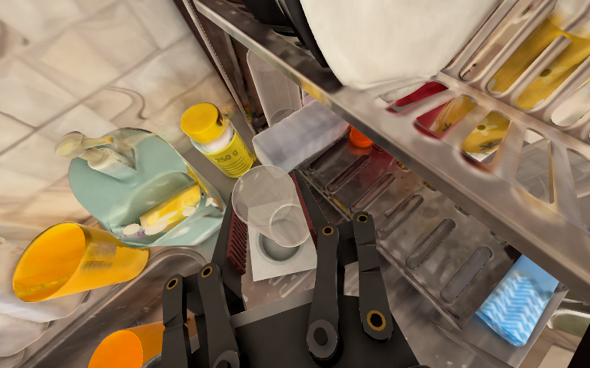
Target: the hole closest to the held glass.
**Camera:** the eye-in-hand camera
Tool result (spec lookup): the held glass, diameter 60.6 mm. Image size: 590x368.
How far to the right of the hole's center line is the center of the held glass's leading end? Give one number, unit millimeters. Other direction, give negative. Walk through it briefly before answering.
Leading end at [290, 224], hole at [279, 237]
Gap along the axis ≈ 31.3 mm
Pushed straight in, it lands at [293, 227]
Its miss has a component of 13.3 px right
Scale that way ≈ 0.65 px/mm
Offset = 13.3 / 0.65 = 20.5 mm
So: 20.5

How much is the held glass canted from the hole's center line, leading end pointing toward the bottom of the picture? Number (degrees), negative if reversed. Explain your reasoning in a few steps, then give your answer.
Leading end at [290, 224]
50 mm back along its center line: [282, 216]
If it were straight, that would be at [283, 216]
The difference has a component of 0.4 px toward the top of the picture
At about 0.87 px/mm, that's 0.4 / 0.87 = 0.5 mm
Its back end leans asin(0.5 / 50) = 1° that way, so its leading end points toward the bottom of the picture
So: 1

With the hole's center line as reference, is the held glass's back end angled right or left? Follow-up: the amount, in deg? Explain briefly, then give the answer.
Leading end at [290, 224]
50 mm back along its center line: [282, 216]
If it were straight, that would be at [283, 216]
The difference has a component of 0.9 px left
At about 0.87 px/mm, that's 0.9 / 0.87 = 1.0 mm
Its back end leans asin(1.0 / 50) = 1° that way, so its leading end points right
So: Left, 1°

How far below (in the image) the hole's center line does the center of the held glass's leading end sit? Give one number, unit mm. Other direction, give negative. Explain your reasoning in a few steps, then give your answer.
Leading end at [290, 224], hole at [279, 237]
Gap along the axis ≈ 31.3 mm
Pushed straight in, it lands at [293, 227]
Its miss has a component of 9.9 px toward the top of the picture
Scale that way ≈ 0.67 px/mm
Offset = 9.9 / 0.67 = 14.8 mm
So: -14.8

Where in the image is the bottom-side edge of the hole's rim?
[279, 261]

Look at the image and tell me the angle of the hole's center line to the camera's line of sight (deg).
13°

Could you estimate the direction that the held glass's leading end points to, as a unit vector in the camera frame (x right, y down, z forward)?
[0.14, 0.38, 0.91]

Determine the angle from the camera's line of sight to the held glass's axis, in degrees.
14°
